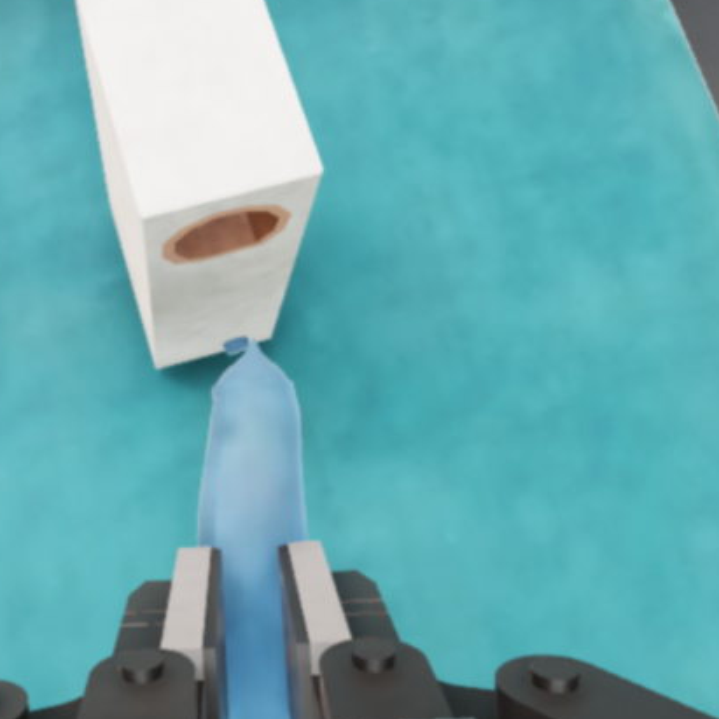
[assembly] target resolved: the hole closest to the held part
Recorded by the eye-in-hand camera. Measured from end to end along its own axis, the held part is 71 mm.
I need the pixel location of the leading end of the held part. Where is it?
[253, 336]

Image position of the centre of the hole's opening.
[226, 235]

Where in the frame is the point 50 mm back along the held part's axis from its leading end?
[250, 652]

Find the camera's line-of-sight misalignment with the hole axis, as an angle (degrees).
70°

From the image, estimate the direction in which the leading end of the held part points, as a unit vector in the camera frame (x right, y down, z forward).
[0.03, -0.96, 0.26]

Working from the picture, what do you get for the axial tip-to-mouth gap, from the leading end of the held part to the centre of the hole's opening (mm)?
15.8 mm

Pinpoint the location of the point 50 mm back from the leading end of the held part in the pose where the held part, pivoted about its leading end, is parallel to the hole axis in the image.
[348, 640]

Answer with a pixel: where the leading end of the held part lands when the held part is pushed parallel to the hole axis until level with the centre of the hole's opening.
[226, 250]

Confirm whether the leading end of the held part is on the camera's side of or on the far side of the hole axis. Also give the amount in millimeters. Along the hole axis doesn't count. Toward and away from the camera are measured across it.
far side, 7.1 mm

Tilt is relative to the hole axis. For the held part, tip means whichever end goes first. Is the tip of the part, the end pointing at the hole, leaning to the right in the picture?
Yes
